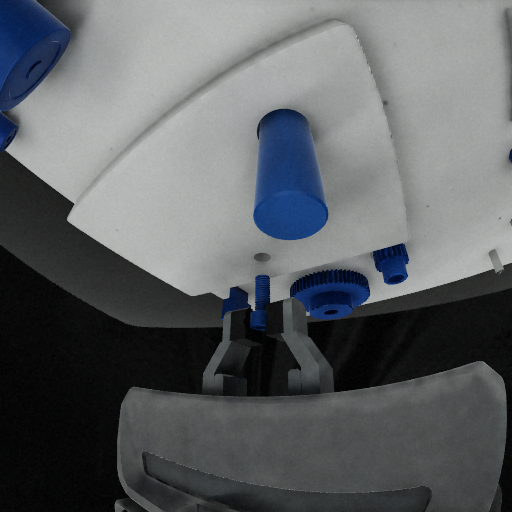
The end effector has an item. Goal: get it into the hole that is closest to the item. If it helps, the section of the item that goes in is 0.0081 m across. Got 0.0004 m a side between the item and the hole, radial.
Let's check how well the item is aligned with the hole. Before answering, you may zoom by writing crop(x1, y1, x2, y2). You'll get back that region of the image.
crop(230, 230, 350, 350)
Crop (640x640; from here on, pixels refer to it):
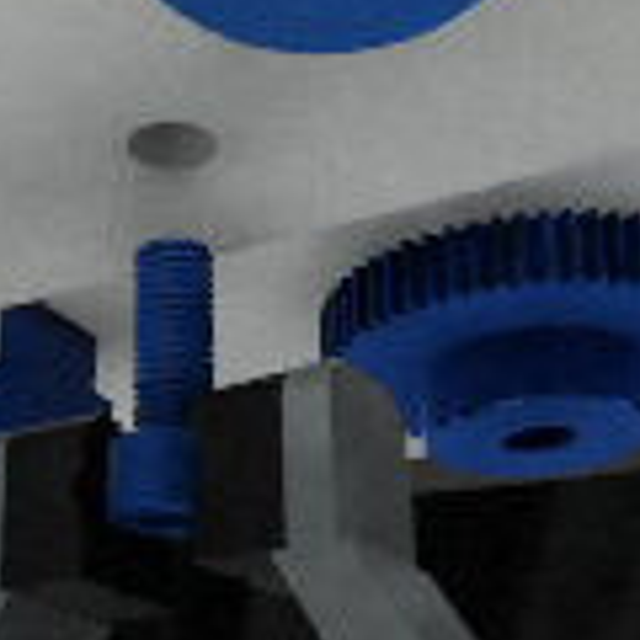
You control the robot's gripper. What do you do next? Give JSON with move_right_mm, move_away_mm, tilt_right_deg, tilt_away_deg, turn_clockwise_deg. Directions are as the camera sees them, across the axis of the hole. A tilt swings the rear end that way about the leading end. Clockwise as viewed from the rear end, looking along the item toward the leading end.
{"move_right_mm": -0.5, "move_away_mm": -10.6, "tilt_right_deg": -2, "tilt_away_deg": -3, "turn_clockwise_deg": 0}
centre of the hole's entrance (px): (172, 147)
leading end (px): (174, 254)
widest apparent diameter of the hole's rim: 91 px
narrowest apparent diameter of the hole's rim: 48 px
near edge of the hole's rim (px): (173, 122)
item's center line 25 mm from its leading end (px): (175, 489)
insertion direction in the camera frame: [0.04, -0.84, 0.54]
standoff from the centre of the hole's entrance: 6.3 mm
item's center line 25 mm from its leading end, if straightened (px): (165, 485)
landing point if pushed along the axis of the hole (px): (176, 201)
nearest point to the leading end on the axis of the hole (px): (170, 202)
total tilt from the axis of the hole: 4 degrees
